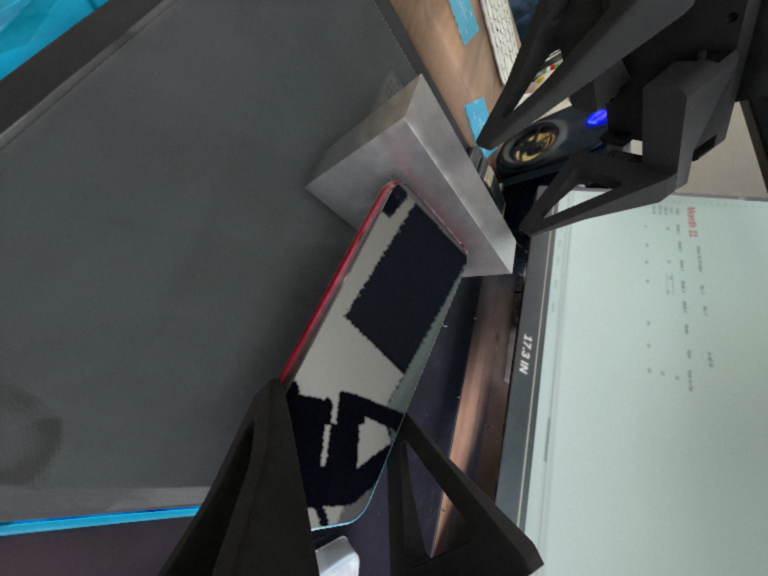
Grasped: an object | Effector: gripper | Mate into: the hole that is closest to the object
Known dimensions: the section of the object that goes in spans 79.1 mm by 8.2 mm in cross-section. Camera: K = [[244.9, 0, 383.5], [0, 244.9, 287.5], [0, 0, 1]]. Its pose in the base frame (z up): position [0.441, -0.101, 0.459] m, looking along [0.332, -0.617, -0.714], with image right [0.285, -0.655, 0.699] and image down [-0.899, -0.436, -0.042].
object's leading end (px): [436, 219]
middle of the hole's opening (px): [433, 219]
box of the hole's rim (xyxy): [383, 165, 470, 255]
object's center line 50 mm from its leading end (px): [401, 297]
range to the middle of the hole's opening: 15.3 cm
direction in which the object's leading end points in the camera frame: [0.42, -0.89, 0.18]
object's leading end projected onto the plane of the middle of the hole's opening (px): [437, 218]

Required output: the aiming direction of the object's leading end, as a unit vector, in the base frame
[0.98, 0.00, 0.20]

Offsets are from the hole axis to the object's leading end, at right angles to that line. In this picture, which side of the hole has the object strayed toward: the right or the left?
It has strayed toward the right.

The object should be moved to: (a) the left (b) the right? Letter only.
a

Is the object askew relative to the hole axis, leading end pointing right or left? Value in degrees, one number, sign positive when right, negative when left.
8.4

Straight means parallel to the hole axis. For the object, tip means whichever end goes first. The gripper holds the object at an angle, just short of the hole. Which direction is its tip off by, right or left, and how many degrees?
Right, 8.4 degrees

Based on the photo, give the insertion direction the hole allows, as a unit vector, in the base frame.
[1.00, 0.00, 0.00]

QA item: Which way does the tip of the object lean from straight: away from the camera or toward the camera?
The tip leans 7.7° toward the camera.

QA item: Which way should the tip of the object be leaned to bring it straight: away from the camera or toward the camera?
The tip should be leaned 7.7° away from the camera.

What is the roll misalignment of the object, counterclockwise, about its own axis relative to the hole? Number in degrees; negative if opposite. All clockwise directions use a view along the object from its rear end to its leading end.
1.6

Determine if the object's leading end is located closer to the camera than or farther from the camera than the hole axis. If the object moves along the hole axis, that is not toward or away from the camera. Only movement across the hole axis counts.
closer

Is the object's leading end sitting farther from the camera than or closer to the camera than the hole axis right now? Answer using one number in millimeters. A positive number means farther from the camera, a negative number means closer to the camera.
-2.0
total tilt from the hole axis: 11.4°
